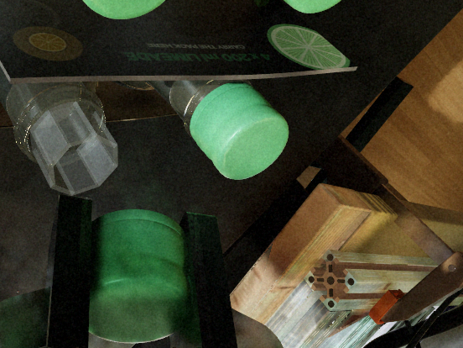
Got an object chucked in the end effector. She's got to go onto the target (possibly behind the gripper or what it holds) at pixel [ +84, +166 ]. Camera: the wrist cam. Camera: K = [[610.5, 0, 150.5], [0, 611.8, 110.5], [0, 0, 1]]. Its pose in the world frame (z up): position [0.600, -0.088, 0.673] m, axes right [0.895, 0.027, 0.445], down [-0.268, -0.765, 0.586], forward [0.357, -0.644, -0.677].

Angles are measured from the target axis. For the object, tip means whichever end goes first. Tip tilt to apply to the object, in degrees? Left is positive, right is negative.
+23°
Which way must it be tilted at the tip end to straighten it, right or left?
left
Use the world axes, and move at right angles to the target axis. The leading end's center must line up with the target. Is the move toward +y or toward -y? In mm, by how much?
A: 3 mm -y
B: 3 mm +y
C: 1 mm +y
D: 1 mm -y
B
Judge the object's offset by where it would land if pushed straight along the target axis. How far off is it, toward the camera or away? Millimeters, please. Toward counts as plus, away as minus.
-3 mm
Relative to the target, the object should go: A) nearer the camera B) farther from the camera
A
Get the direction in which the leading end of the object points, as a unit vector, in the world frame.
[0.41, 0.00, -0.91]
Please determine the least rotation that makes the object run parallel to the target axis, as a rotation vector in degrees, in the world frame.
[0, 24, 0]
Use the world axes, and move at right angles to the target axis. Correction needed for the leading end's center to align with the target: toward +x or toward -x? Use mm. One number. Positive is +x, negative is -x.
-2
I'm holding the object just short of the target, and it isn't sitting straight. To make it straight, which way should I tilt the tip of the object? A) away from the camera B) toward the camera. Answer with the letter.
B
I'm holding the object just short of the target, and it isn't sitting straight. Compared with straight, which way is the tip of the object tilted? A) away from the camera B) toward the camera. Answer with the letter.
A
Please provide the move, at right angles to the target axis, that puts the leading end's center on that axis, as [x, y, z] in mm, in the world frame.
[-1.9, 2.9, 0.0]
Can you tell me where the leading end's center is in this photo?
(132, 243)
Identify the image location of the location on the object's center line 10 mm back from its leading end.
(133, 280)
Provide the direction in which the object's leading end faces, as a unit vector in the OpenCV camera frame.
[-0.04, -0.65, 0.76]
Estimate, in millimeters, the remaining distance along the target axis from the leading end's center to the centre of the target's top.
26 mm
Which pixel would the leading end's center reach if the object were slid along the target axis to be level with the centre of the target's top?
(91, 171)
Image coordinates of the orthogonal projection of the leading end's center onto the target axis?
(125, 238)
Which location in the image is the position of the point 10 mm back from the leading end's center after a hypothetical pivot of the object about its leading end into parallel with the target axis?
(151, 276)
